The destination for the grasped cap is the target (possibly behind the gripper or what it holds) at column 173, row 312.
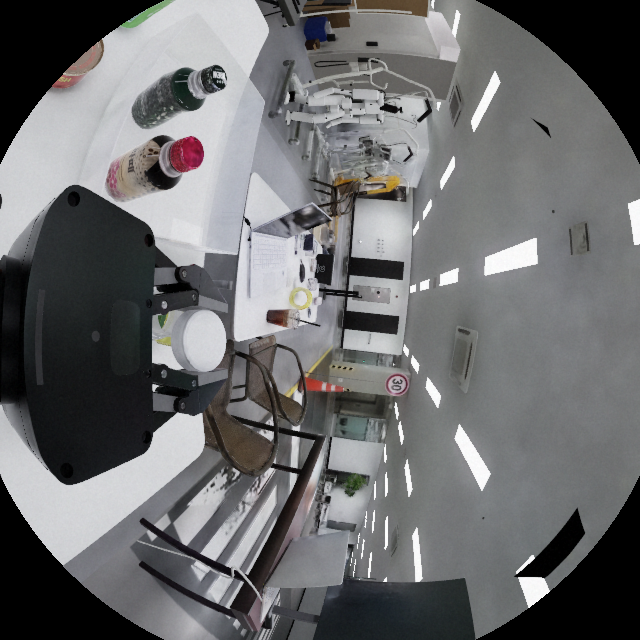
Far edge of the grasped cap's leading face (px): [214, 342]
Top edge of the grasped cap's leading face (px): [196, 310]
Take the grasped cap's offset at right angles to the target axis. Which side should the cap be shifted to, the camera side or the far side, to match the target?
The far side, 2.7 mm.
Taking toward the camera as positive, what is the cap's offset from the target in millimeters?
2.7 mm
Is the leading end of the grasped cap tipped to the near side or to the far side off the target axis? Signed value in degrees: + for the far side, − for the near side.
9
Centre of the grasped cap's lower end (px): [194, 340]
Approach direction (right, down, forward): [-0.98, -0.10, 0.19]
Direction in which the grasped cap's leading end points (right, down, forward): [-0.95, 0.04, 0.32]
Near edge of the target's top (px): [156, 308]
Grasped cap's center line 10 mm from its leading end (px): [204, 340]
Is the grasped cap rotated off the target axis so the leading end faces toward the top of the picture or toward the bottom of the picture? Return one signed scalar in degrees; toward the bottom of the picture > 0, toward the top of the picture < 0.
7
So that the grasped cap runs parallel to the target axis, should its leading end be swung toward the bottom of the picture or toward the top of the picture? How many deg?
7° up
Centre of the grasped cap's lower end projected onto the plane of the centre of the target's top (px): [168, 335]
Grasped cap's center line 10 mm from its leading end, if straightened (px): [206, 342]
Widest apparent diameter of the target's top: 50 px
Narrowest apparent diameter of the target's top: 33 px
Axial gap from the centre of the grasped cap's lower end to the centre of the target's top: 25.6 mm
